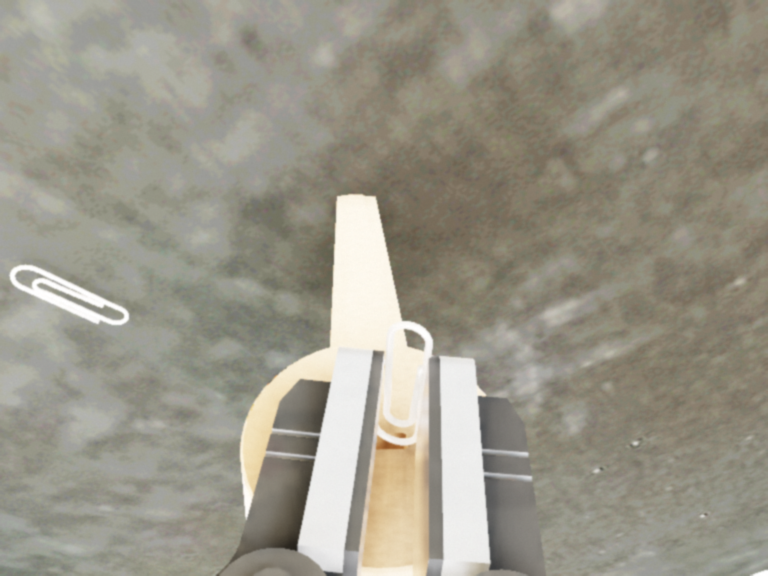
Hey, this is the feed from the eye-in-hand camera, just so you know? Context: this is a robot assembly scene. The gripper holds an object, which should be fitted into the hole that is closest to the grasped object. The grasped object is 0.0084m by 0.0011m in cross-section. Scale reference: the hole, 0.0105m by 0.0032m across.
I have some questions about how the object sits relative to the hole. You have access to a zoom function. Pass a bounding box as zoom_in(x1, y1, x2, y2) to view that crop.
zoom_in(290, 320, 460, 490)
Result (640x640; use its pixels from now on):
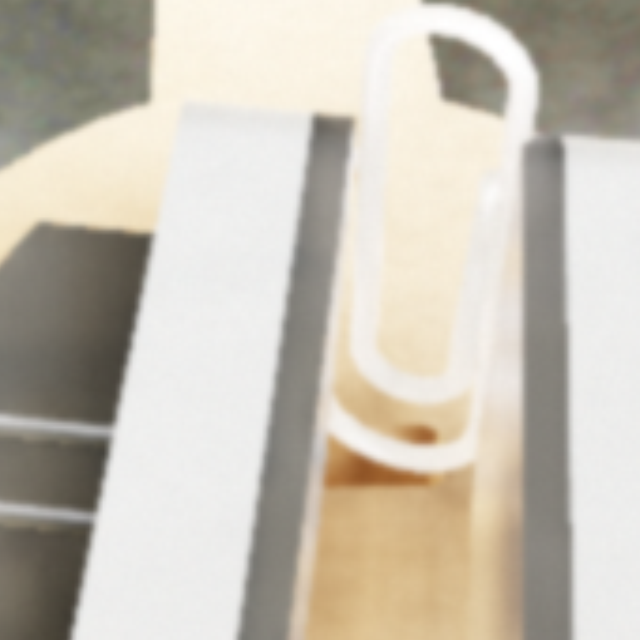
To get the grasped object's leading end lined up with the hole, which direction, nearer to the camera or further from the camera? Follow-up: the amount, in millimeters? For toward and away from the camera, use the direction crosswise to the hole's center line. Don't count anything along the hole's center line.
0.3 mm further
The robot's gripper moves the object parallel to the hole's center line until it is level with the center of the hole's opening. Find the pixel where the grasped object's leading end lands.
(391, 471)
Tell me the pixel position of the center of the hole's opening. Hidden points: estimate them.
(328, 457)
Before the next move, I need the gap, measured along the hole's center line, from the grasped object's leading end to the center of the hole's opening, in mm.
0.8
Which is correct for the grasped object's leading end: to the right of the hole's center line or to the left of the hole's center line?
Right
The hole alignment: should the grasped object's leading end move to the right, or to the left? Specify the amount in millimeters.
2.8 mm left
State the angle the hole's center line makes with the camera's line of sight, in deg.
35
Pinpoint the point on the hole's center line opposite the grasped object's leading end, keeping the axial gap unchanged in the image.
(329, 445)
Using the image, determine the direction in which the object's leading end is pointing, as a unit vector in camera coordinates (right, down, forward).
[-0.06, 0.71, 0.70]
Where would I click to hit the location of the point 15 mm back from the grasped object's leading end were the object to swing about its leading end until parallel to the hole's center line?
(424, 246)
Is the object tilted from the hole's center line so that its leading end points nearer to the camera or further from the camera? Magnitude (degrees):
0°
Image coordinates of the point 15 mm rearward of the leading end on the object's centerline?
(417, 247)
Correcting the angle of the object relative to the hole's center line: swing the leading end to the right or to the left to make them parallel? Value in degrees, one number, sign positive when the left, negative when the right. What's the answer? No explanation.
1
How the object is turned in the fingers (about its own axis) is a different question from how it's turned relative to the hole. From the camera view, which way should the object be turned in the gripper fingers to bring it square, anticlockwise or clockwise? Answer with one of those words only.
anticlockwise
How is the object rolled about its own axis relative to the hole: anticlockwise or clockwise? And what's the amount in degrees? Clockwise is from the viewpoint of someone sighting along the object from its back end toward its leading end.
22° clockwise
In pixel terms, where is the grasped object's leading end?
(392, 460)
